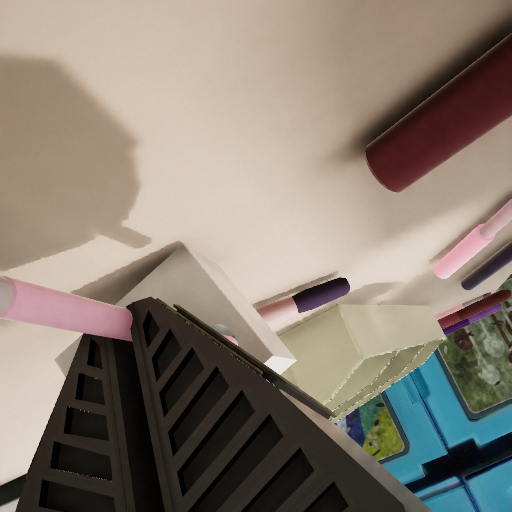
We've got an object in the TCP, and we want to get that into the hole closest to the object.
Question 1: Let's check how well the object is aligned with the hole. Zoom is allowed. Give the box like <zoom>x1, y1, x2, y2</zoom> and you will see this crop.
<zoom>190, 280, 340, 430</zoom>
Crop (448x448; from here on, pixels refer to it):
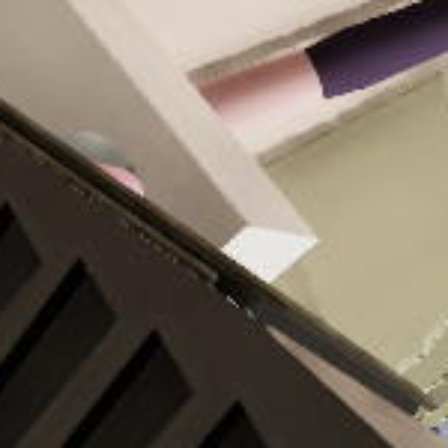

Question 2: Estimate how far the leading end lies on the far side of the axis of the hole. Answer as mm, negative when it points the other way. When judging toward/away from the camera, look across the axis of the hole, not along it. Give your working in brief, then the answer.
Leading end at (118, 201), hole at (81, 189)
Gap along the axis ≈ 5.9 mm
Pushed straight in, it lands at (142, 205)
Its miss has a component of 62.7 px closer to the camera
Scale that way ≈ 13.05 px/mm
Offset = 62.7 / 13.05 = 4.8 mm
Final answer: -4.8
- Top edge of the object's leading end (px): (124, 169)
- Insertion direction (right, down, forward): [0.25, 0.21, 0.95]
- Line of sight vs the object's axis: 23°
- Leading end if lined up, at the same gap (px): (55, 184)
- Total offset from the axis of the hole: 4.8 mm
